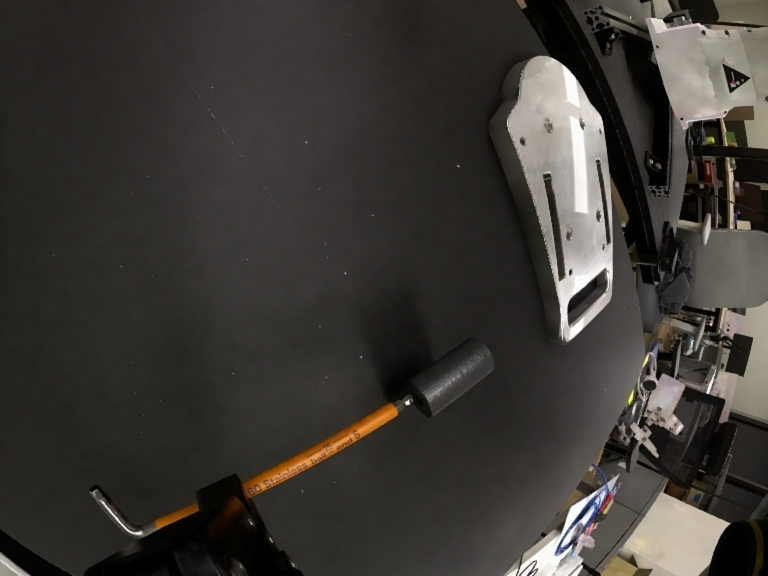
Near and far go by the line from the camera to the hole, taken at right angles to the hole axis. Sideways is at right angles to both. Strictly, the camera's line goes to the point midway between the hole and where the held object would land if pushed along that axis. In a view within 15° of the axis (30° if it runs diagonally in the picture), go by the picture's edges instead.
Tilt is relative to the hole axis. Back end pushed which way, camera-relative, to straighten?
Away from the camera.
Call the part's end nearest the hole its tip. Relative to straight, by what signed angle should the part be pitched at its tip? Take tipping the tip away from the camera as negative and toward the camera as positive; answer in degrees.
+10°
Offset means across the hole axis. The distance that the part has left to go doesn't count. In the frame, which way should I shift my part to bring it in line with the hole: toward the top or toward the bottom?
bottom
